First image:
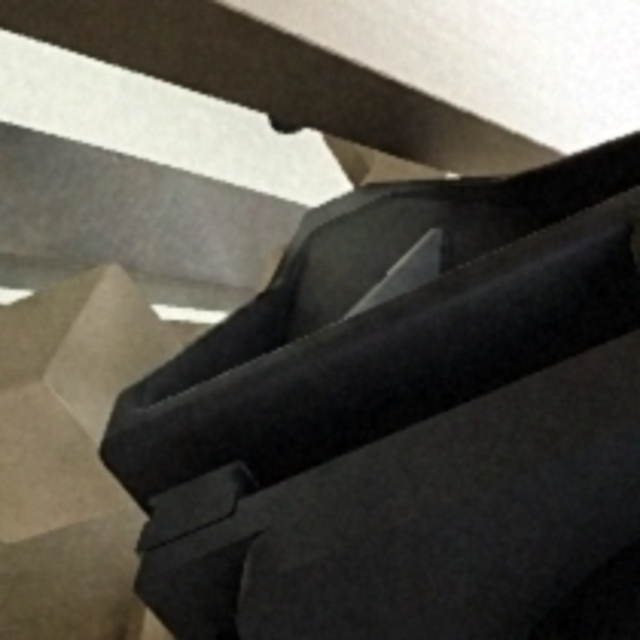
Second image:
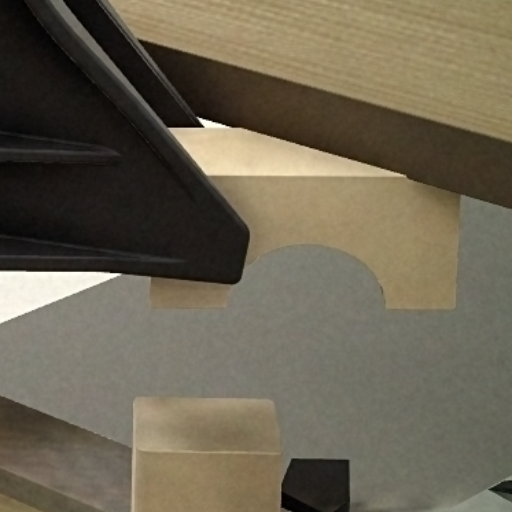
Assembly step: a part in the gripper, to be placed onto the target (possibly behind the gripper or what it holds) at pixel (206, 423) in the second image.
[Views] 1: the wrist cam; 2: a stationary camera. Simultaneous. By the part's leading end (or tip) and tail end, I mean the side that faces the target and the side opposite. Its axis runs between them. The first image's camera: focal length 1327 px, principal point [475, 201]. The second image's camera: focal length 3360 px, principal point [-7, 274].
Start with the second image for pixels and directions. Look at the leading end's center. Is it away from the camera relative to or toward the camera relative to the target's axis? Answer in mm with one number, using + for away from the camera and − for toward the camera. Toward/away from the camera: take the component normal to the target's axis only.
-2
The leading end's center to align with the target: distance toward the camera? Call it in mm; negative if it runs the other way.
-2
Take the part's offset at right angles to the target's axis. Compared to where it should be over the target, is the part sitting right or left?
right
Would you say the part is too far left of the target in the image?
No
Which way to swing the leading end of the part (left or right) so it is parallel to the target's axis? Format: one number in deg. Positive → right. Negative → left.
0
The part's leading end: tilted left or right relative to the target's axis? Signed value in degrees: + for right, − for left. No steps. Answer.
0
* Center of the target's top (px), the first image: [133, 377]
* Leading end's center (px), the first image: [342, 260]
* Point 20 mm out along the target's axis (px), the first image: [237, 340]
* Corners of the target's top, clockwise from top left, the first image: [114, 253], [209, 377], [153, 509], [42, 377]
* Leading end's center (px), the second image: [298, 283]
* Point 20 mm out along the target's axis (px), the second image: [209, 335]
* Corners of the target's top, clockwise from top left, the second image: [132, 395], [275, 397], [283, 452], [134, 450]
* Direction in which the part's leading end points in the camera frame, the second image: [0.00, 0.93, 0.37]
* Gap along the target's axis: 33 mm
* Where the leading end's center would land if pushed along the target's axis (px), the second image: [291, 430]
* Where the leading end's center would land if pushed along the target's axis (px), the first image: [177, 321]
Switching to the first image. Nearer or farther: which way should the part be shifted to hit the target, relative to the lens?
Nearer
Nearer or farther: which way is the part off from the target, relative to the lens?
Farther
